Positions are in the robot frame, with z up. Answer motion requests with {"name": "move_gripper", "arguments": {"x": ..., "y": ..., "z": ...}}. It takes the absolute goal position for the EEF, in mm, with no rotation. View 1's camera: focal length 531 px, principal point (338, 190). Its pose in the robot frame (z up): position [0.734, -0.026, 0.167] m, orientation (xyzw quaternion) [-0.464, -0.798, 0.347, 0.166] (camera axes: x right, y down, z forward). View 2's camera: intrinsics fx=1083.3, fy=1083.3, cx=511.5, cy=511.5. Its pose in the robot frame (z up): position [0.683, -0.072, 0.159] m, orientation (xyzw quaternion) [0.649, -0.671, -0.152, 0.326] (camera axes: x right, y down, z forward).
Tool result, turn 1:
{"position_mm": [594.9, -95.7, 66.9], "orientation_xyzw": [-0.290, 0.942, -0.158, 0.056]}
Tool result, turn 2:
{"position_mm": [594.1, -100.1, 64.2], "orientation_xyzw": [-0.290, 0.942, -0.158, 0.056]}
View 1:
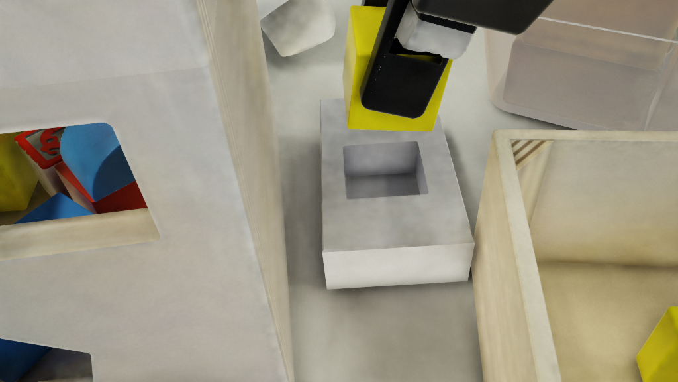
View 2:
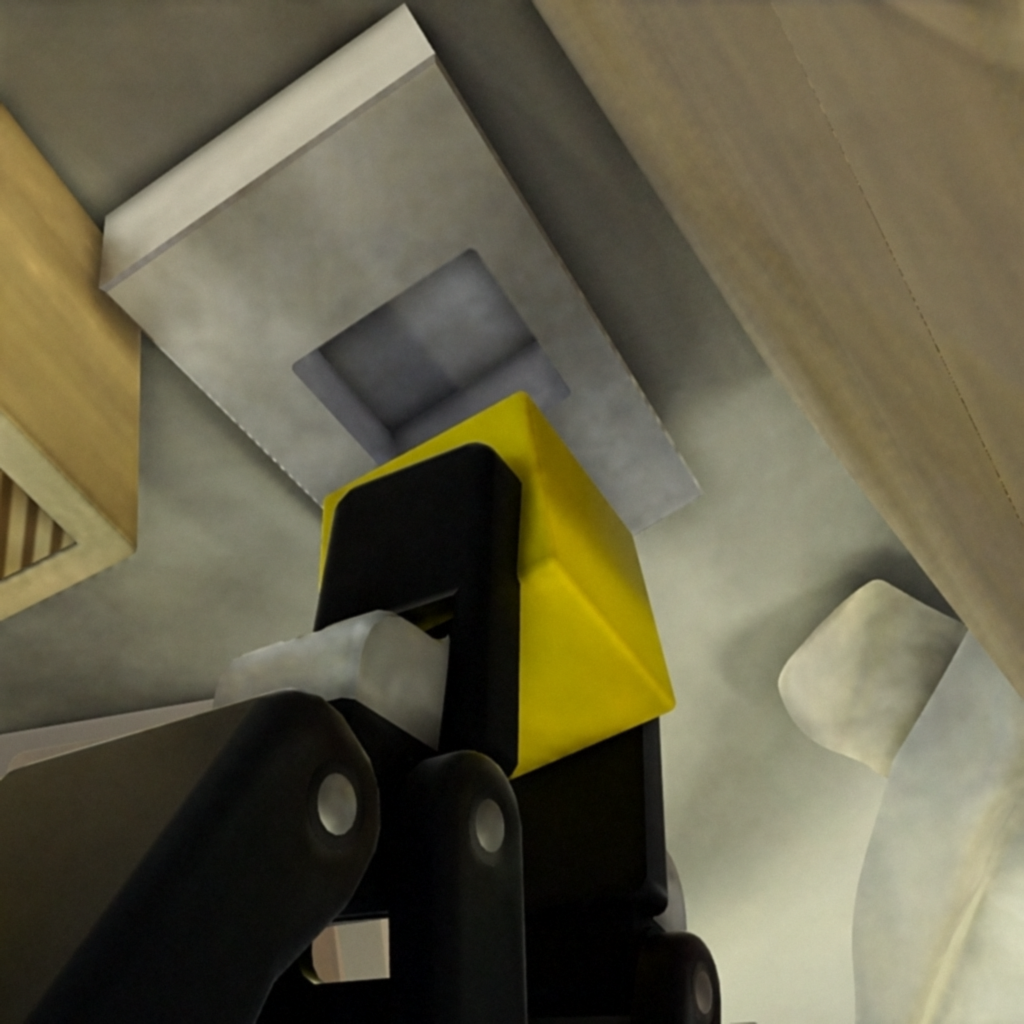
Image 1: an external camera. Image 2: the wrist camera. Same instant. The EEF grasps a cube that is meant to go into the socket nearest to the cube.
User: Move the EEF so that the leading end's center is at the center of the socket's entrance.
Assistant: {"name": "move_gripper", "arguments": {"x": 596.1, "y": -99.7, "z": 34.4}}

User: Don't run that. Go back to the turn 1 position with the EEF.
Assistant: {"name": "move_gripper", "arguments": {"x": 594.9, "y": -95.7, "z": 66.9}}

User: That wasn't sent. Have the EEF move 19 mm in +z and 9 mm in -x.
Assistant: {"name": "move_gripper", "arguments": {"x": 585.1, "y": -100.1, "z": 83.2}}
